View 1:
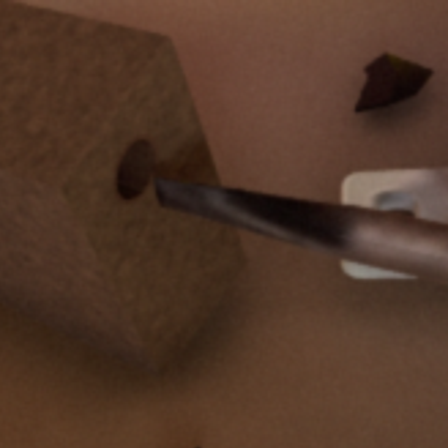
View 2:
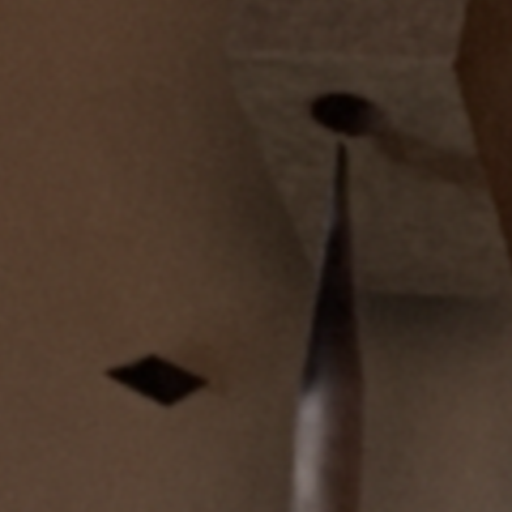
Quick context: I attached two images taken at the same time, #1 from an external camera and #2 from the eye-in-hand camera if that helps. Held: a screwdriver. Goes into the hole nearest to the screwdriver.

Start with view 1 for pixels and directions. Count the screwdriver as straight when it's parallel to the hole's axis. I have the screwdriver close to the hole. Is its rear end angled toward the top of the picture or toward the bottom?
Top
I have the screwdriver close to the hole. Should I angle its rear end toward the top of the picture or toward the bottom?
Bottom
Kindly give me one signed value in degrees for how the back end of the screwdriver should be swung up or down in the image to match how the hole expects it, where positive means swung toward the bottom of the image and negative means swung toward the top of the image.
+6°
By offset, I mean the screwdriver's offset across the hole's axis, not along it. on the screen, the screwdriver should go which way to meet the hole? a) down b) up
b
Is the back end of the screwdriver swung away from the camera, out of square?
Yes
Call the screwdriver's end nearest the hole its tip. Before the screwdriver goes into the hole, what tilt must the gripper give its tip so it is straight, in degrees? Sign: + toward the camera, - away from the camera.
-7°
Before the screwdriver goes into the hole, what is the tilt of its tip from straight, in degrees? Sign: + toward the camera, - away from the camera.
+7°
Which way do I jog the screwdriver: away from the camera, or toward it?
toward
